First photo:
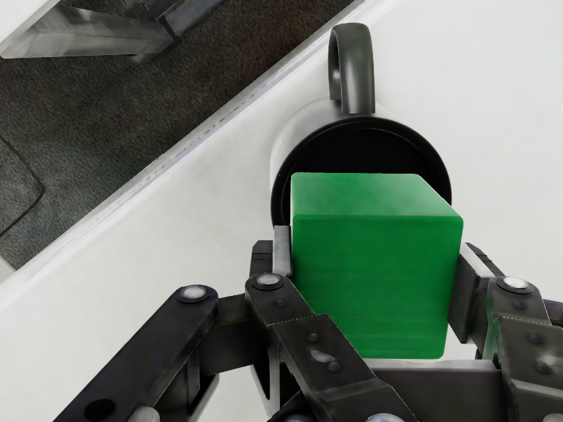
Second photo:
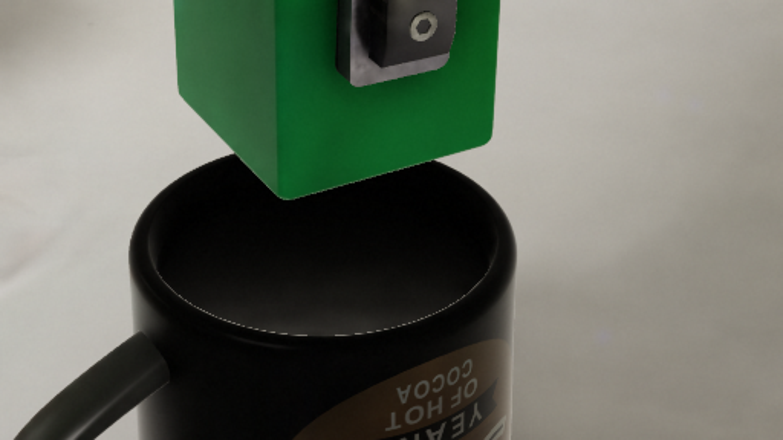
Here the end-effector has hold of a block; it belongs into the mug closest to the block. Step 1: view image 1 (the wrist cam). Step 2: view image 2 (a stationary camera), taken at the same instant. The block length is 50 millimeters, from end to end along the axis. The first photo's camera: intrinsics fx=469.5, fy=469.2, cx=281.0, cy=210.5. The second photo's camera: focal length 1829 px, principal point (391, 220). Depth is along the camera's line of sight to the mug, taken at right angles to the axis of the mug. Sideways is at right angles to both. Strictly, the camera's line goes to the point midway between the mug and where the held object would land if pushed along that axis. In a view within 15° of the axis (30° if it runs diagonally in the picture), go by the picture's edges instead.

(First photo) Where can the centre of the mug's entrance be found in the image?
(361, 210)
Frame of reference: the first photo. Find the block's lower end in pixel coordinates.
(351, 231)
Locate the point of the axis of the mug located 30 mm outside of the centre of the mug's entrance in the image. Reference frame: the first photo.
(373, 234)
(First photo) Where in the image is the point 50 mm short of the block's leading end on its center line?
(373, 294)
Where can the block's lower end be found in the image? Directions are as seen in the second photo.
(332, 120)
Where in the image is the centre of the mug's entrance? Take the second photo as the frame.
(323, 232)
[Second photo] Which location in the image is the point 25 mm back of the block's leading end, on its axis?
(333, 13)
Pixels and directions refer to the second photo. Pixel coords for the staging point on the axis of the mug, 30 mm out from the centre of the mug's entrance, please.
(322, 115)
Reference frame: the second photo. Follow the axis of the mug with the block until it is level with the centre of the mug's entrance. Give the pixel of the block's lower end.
(333, 257)
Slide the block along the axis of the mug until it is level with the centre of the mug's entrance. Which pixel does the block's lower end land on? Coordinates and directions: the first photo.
(341, 204)
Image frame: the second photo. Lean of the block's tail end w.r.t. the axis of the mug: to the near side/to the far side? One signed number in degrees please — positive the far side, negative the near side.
-0.3
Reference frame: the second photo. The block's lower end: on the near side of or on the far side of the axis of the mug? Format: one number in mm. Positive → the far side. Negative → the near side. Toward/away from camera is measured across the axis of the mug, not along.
-10.3
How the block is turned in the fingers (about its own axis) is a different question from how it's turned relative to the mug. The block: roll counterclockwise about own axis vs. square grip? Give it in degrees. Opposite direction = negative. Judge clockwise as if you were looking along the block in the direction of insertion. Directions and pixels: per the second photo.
0.0
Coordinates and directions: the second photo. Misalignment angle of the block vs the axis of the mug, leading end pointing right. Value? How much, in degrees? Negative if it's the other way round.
-0.6
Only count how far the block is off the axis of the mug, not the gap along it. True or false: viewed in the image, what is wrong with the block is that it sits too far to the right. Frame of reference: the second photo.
True
